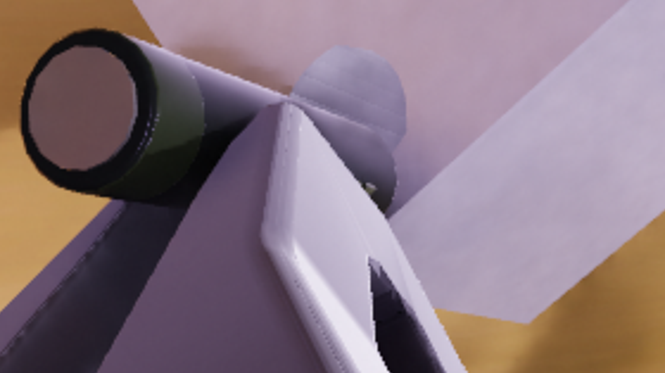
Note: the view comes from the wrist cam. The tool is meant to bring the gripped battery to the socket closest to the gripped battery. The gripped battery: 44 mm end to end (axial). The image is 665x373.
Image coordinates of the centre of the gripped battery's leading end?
[350, 181]
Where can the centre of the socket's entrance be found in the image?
[344, 114]
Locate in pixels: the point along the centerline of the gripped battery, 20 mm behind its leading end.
[252, 154]
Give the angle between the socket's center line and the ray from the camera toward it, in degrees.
32
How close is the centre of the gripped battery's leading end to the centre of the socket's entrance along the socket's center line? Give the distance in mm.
1.6 mm
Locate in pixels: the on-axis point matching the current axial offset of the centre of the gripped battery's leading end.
[336, 111]
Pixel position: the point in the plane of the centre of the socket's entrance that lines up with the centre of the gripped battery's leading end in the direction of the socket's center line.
[359, 184]
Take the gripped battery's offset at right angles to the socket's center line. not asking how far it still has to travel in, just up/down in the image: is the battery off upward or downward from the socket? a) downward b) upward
a
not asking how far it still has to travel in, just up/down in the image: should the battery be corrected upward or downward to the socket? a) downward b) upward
b
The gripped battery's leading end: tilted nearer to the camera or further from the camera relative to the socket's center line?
Further
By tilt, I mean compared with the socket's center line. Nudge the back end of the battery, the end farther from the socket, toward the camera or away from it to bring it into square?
Away from it
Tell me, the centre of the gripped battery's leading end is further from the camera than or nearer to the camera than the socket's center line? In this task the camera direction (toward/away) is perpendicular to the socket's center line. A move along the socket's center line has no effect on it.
Nearer
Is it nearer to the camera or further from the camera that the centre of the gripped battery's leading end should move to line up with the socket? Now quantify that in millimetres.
4.0 mm further
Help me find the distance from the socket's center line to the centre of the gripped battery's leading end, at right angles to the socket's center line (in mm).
6.8
